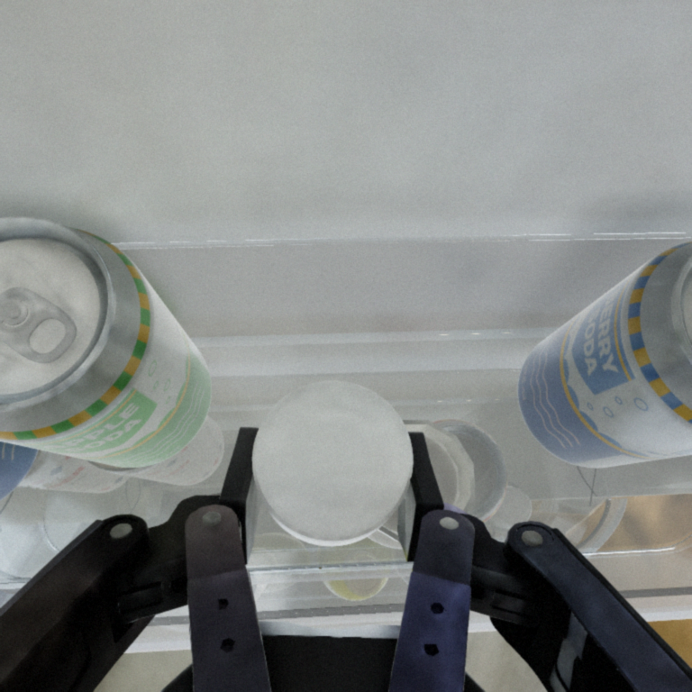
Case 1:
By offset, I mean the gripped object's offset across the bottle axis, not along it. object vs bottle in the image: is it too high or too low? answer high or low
high
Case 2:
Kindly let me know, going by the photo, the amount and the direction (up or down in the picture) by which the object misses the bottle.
Up, 3 mm
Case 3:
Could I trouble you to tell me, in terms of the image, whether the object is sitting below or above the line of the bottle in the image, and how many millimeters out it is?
Above, 3 mm
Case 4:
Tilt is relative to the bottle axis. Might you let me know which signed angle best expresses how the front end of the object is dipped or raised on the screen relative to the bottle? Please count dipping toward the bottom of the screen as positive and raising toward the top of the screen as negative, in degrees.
+6°
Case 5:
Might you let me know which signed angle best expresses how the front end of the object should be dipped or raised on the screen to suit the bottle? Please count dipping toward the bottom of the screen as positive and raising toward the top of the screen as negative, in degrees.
-6°
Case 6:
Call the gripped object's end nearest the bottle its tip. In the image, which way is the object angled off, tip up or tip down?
Tip down
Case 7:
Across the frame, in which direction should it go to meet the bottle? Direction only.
right
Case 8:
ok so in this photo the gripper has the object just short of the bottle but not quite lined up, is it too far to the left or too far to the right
too far to the left
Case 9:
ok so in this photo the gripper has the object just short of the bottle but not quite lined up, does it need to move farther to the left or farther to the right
farther to the right
